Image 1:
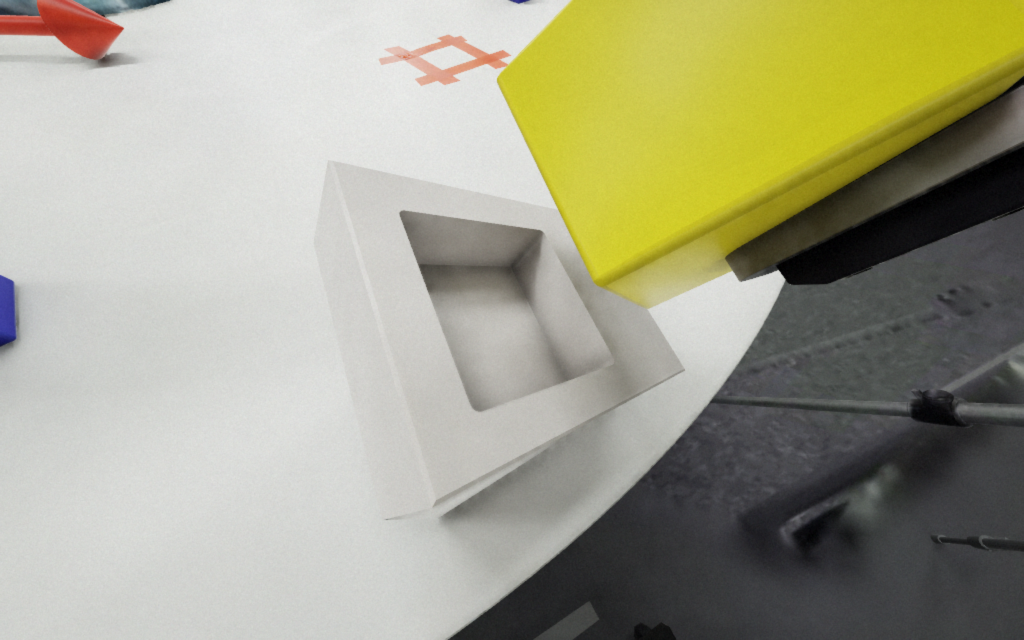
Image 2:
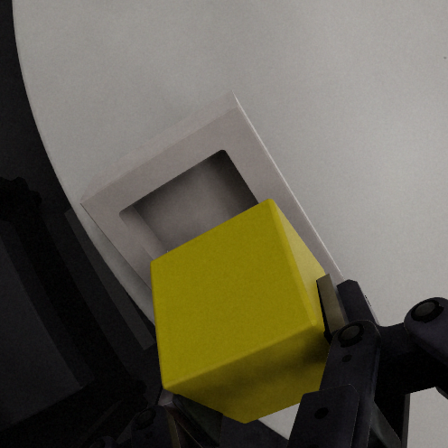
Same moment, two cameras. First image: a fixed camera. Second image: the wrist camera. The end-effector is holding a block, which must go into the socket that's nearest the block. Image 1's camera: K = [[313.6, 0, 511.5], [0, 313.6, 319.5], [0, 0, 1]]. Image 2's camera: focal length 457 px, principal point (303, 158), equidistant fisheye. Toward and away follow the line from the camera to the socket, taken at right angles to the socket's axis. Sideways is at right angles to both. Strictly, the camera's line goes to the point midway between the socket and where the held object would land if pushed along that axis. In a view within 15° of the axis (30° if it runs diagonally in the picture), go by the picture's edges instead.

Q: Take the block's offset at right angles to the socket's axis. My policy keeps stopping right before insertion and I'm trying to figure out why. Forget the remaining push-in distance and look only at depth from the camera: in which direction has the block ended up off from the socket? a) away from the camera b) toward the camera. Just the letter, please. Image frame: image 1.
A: a
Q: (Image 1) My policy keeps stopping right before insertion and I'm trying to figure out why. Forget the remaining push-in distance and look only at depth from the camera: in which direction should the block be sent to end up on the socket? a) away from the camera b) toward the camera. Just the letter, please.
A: b
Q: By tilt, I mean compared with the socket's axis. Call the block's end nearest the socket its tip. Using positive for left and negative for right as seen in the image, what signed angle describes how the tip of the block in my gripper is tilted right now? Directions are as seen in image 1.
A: 13°
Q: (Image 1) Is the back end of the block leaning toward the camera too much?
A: No
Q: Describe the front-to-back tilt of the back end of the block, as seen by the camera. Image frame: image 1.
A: Leaning away from the camera
